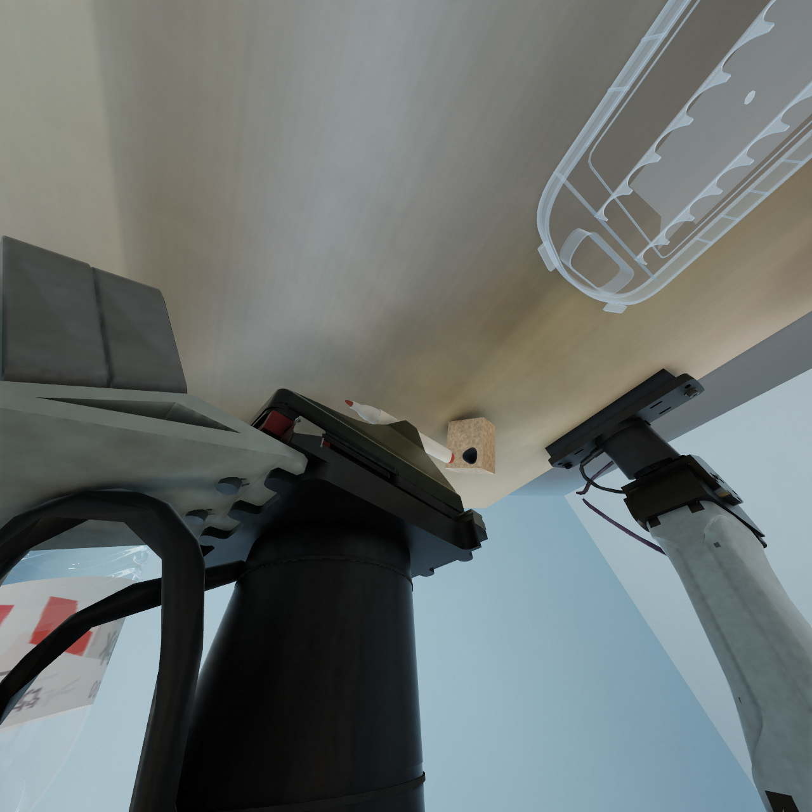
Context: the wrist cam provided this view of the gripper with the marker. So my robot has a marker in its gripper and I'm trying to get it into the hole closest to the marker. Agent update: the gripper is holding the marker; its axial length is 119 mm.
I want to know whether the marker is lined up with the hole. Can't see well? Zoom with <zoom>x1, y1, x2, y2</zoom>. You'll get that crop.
<zoom>410, 400, 510, 500</zoom>
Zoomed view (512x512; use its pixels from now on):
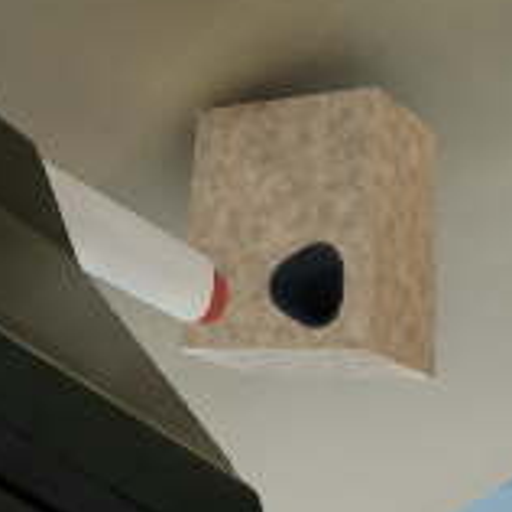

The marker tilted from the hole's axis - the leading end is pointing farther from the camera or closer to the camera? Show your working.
Leading end at (207, 298)
30 mm back along its center line: (105, 242)
If it were straight, that would be at (110, 258)
The difference has a component of 10.5 px farther from the camera
At about 4.68 px/mm, that's 10.5 / 4.68 = 2.2 mm
Its tail end leans asin(2.2 / 30) = 4° that way, so its leading end points closer to the camera
Answer: closer
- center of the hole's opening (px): (308, 285)
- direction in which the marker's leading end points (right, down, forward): [0.67, 0.44, 0.59]
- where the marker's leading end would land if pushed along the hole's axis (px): (290, 333)
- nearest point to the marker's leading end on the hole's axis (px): (228, 246)
